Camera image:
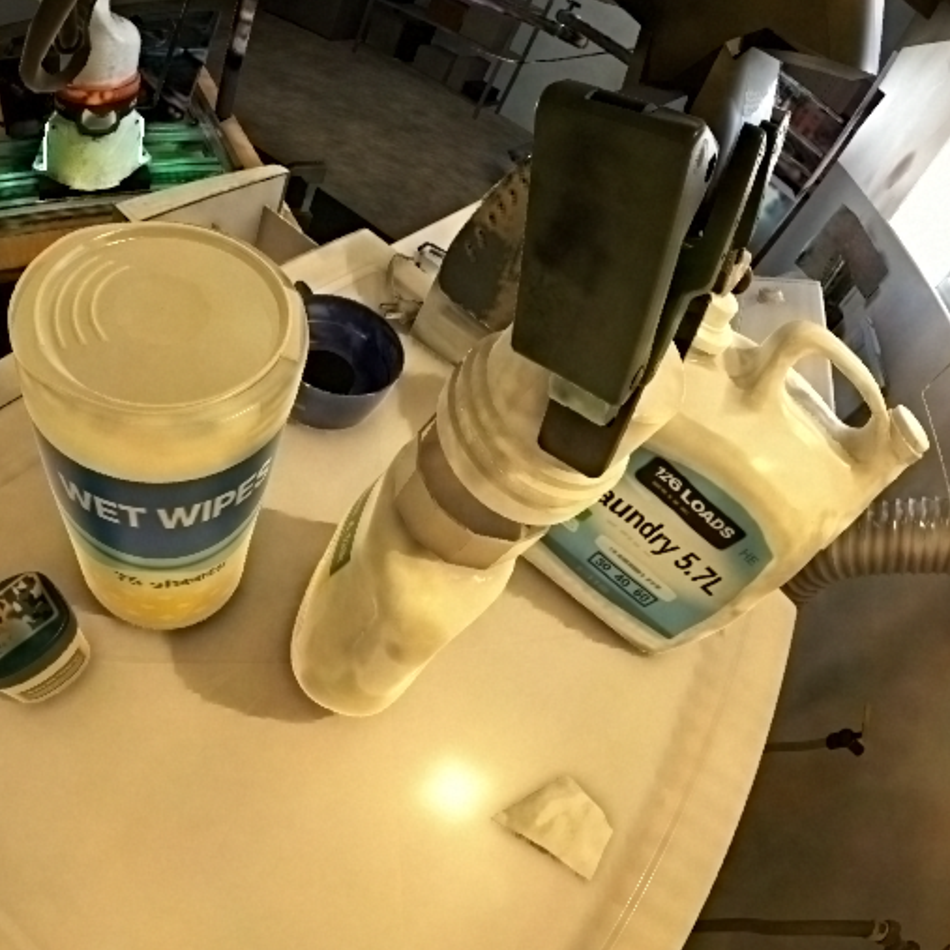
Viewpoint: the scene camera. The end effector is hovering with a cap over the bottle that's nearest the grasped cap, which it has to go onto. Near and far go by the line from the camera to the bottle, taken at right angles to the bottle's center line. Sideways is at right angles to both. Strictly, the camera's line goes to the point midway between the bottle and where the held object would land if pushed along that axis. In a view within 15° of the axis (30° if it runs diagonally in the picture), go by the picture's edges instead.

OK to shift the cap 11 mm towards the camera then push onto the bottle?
No. Swing the cap's top 3 degrees left and 4 degrees away from the camera, pivoting on its lower end. Then make that move, and push it straight on.
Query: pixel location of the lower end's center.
(523,437)
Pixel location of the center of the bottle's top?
(493,468)
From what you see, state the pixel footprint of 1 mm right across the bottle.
2.5
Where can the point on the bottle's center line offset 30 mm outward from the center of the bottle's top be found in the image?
(531,424)
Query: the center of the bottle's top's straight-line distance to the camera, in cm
22.7 cm
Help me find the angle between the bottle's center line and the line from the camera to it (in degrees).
43
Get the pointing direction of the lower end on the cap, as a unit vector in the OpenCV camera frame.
[-0.30, 0.52, 0.80]
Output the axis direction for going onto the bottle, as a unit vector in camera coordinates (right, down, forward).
[-0.31, 0.59, 0.75]
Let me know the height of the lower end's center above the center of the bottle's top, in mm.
13
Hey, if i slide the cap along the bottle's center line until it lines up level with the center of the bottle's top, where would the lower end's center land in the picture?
(507,455)
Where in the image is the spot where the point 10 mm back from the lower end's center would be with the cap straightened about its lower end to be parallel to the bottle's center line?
(535,422)
